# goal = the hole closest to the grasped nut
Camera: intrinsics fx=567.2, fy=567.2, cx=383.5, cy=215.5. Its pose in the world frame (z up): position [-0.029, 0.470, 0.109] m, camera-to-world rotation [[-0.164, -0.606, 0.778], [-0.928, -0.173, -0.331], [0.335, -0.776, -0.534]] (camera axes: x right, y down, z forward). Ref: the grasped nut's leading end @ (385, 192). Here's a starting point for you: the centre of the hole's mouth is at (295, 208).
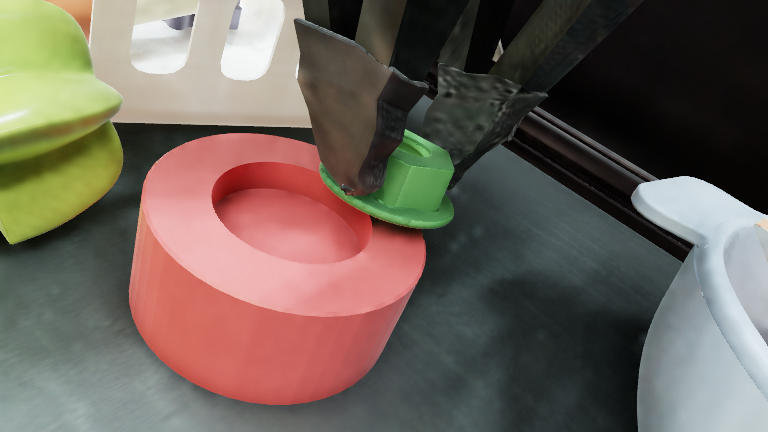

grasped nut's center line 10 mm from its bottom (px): (400, 155)
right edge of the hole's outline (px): (371, 236)
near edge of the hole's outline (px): (271, 255)
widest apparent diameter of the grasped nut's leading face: 143 px
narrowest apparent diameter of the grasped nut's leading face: 52 px
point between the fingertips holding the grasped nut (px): (399, 188)
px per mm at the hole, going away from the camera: 2.6
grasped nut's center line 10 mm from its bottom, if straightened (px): (400, 158)
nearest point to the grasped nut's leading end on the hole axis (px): (298, 197)

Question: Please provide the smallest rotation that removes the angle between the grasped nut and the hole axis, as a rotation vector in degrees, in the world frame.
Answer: [-3, -9, 0]

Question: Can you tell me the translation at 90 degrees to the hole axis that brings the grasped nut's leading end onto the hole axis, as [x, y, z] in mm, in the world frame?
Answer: [-9.1, 22.0, 0.0]

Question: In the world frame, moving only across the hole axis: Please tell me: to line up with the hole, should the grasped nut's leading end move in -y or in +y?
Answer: +y

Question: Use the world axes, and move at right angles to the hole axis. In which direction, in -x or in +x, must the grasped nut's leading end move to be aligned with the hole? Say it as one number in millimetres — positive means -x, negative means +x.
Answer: 9

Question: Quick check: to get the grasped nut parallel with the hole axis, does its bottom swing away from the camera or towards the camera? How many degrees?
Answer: 9° away

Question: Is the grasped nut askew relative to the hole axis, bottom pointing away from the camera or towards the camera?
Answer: towards

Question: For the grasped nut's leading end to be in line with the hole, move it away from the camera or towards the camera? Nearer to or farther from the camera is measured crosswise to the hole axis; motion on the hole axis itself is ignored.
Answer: towards

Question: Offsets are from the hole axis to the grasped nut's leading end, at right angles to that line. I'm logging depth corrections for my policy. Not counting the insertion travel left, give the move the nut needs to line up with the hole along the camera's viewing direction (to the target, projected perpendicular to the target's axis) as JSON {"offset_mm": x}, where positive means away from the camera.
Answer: {"offset_mm": -15}

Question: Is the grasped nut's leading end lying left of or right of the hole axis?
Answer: right

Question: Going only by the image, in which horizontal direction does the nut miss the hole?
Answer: Rightward
